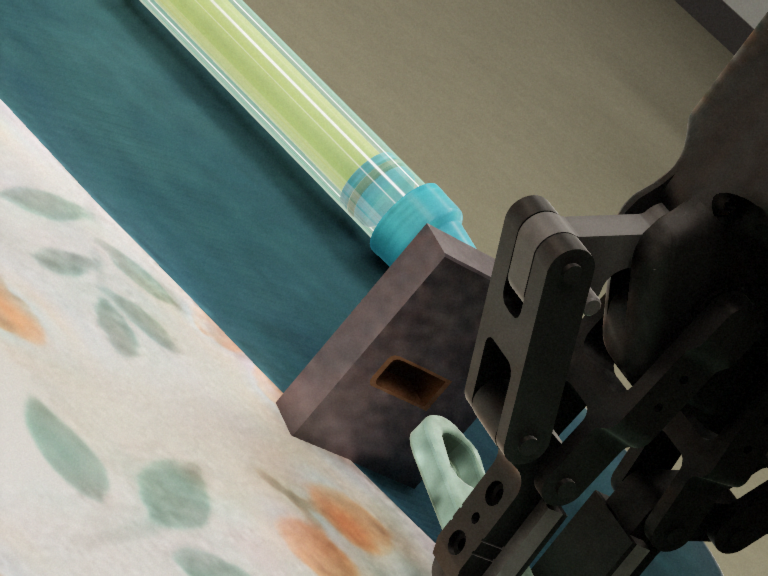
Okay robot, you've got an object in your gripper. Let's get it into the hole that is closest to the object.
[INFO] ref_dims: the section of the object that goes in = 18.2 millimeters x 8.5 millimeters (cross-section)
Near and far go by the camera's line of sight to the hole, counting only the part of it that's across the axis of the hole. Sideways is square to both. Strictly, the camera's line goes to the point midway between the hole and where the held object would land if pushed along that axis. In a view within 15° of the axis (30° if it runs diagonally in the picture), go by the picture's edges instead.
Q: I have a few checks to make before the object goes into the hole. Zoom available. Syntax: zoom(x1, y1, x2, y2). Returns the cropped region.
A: zoom(320, 330, 510, 520)
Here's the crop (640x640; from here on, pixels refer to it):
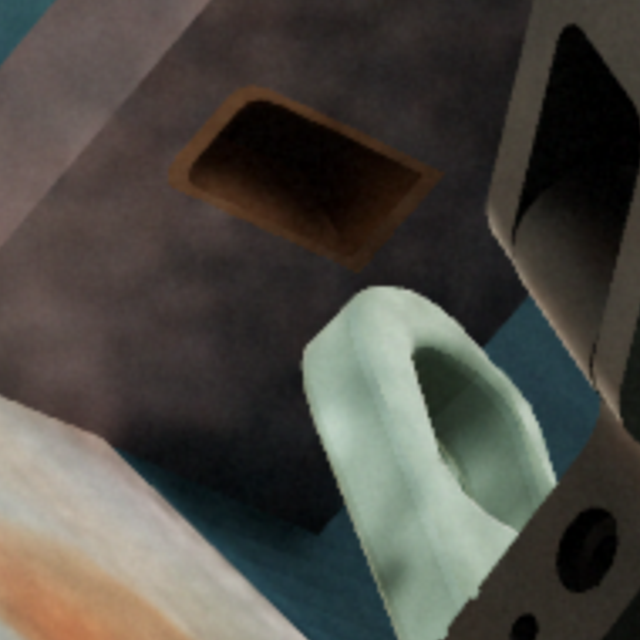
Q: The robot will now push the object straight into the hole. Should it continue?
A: No. Swing the object's rear end 3 degrees right and 3 degrees toward the camera, pivoting on its leading end. Then slide it straight in.
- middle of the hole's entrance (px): [302, 176]
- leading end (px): [376, 317]
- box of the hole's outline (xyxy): [178, 92, 424, 258]
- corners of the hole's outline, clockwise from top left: [253, 92], [424, 173], [350, 258], [178, 179]
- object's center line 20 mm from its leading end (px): [452, 492]
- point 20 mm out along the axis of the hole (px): [385, 330]
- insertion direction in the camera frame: [-0.32, -0.59, 0.74]
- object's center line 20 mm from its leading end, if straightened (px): [462, 477]
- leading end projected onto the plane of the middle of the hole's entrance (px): [302, 180]
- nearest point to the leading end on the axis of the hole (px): [376, 313]
